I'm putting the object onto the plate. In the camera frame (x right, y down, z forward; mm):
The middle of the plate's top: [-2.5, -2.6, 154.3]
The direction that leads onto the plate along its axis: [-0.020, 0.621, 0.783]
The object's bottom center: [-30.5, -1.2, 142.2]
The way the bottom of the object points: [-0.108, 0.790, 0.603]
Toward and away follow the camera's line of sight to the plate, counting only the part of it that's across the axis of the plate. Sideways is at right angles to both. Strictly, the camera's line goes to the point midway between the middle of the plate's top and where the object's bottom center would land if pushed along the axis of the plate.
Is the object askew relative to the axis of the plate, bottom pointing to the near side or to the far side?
near side
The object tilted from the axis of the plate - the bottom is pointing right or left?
left
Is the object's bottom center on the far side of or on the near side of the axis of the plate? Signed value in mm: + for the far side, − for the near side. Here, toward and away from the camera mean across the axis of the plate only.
-4
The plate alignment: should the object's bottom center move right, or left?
right
